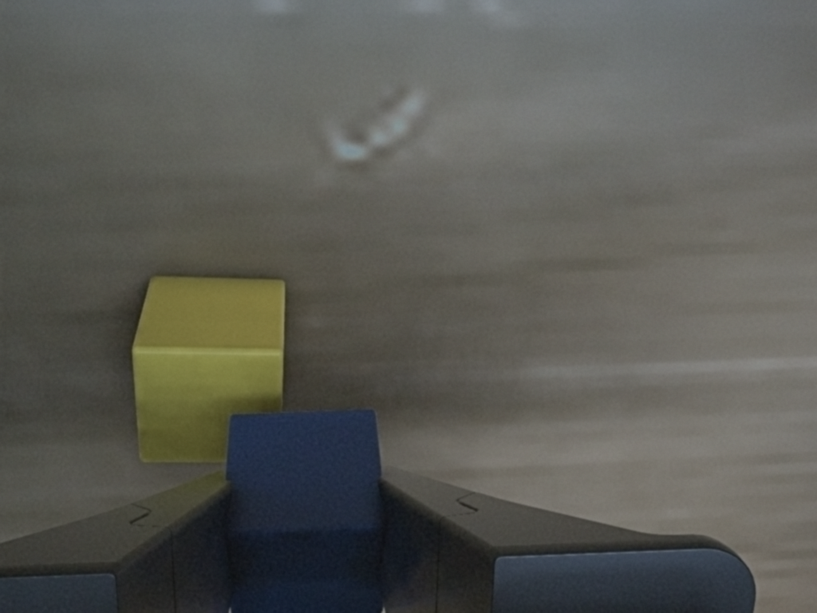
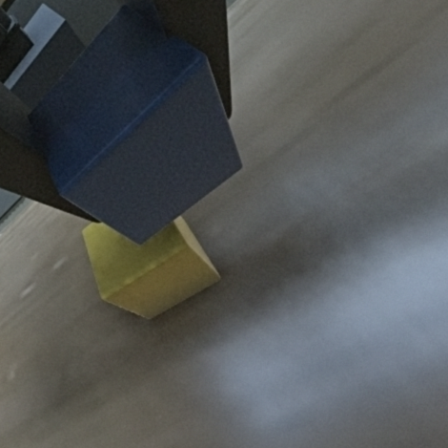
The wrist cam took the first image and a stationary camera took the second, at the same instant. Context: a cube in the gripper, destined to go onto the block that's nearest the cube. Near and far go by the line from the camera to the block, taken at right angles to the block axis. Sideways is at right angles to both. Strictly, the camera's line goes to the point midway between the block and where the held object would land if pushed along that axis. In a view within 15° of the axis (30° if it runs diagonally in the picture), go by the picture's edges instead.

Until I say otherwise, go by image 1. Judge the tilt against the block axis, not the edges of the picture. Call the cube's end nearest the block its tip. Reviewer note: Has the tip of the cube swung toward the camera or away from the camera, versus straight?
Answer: The tip has swung 6.9° toward the camera.
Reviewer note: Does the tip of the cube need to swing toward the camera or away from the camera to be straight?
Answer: The tip needs to swing 6.9° away from the camera.
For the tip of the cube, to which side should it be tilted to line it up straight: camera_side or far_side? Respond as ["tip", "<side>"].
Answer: ["tip", "far_side"]
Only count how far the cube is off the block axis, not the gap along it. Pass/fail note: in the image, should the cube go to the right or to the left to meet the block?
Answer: To the left
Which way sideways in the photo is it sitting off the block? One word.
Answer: right
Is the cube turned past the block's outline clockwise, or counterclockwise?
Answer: counterclockwise
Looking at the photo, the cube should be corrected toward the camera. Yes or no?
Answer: Yes
